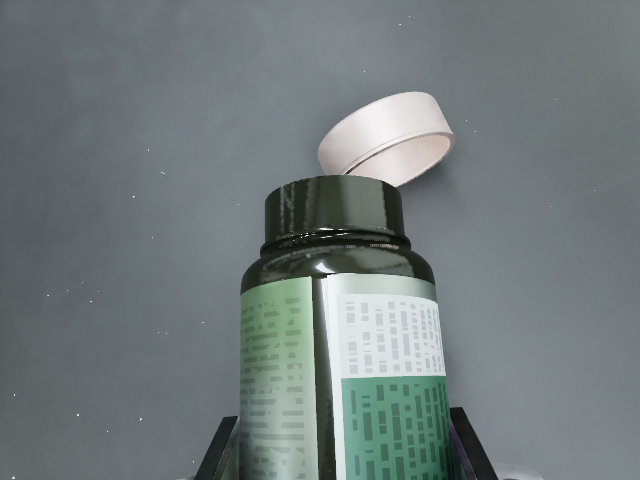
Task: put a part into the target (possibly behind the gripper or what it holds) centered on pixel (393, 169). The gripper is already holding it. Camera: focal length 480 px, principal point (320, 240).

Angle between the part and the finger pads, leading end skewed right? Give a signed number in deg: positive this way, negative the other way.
1
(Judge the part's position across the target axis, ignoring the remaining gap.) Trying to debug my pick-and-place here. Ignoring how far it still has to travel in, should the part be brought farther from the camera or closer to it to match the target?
Farther
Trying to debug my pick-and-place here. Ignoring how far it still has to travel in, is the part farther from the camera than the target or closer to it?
Closer
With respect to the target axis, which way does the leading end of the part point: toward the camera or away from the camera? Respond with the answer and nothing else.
Away
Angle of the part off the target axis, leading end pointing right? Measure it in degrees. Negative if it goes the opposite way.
18
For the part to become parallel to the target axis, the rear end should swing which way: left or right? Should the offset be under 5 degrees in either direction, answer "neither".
Right
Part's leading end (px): (332, 203)
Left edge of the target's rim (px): (338, 194)
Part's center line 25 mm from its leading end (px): (336, 272)
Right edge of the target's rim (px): (450, 143)
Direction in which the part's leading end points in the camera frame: [-0.04, -0.95, 0.30]
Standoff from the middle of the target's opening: 10.9 mm
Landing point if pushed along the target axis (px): (321, 176)
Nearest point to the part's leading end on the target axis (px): (404, 193)
